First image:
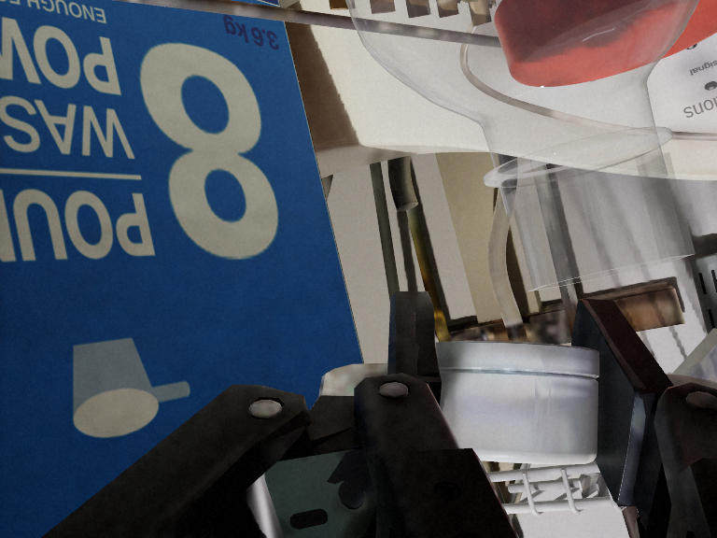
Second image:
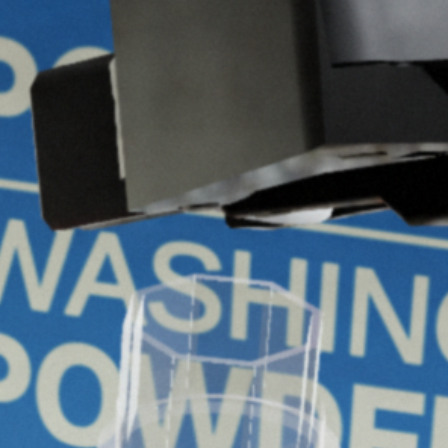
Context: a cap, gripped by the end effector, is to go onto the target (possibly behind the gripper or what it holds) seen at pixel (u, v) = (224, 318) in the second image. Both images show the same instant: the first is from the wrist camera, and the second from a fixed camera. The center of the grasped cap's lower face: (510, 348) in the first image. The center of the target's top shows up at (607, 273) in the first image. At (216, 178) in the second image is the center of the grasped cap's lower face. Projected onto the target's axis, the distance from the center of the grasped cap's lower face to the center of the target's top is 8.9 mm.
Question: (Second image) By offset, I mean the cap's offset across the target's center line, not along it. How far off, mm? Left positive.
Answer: 2.4 mm

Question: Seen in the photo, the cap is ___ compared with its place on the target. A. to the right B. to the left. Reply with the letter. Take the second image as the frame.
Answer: B

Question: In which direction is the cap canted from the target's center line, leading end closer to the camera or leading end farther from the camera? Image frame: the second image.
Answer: Closer

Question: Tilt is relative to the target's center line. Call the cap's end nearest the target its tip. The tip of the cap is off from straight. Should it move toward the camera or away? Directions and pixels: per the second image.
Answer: away

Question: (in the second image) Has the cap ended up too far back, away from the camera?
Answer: Yes

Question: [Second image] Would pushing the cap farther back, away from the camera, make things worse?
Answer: Yes

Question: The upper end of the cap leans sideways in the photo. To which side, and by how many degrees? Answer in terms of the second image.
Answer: Right, 13°
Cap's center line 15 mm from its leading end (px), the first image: (509, 433)
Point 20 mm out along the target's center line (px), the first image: (637, 397)
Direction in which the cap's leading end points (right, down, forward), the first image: [0.05, -0.99, 0.16]
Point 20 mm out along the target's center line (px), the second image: (235, 175)
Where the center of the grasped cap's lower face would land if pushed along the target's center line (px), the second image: (212, 238)
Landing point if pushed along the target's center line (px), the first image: (499, 300)
